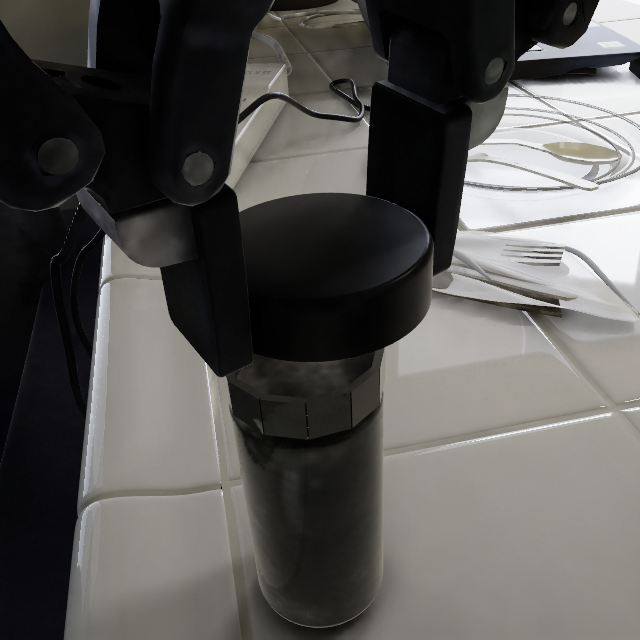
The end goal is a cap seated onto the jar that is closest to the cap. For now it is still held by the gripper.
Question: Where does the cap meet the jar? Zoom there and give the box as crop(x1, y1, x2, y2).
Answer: crop(140, 150, 510, 520)
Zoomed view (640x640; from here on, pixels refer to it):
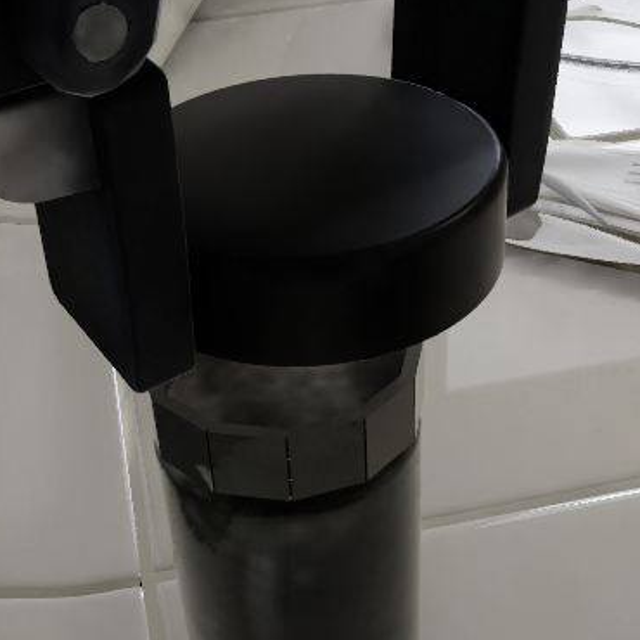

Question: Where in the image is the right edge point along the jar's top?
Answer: (424, 332)

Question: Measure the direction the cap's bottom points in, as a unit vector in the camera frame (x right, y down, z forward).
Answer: [0.07, 0.82, 0.57]

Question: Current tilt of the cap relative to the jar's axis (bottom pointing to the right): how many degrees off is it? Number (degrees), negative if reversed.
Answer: 1.3

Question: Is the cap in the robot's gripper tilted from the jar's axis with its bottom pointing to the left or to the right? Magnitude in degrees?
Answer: right, 1.3°

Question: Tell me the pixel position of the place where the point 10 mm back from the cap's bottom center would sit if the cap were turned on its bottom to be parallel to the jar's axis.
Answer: (307, 177)

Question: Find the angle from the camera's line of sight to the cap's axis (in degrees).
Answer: 57.6°

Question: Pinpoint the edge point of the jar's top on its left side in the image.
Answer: (135, 352)

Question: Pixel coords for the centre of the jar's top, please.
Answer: (280, 342)

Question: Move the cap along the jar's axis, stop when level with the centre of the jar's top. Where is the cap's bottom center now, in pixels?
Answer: (319, 395)

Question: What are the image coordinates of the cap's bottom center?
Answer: (311, 250)

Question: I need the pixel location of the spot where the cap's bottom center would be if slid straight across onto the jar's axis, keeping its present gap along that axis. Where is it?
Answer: (269, 203)

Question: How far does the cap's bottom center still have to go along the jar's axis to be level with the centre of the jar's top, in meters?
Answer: 0.0222 m

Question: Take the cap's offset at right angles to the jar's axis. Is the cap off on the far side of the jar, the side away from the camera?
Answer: No

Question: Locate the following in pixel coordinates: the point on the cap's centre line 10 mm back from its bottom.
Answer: (305, 177)

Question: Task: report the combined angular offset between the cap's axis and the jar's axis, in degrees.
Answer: 1.3°
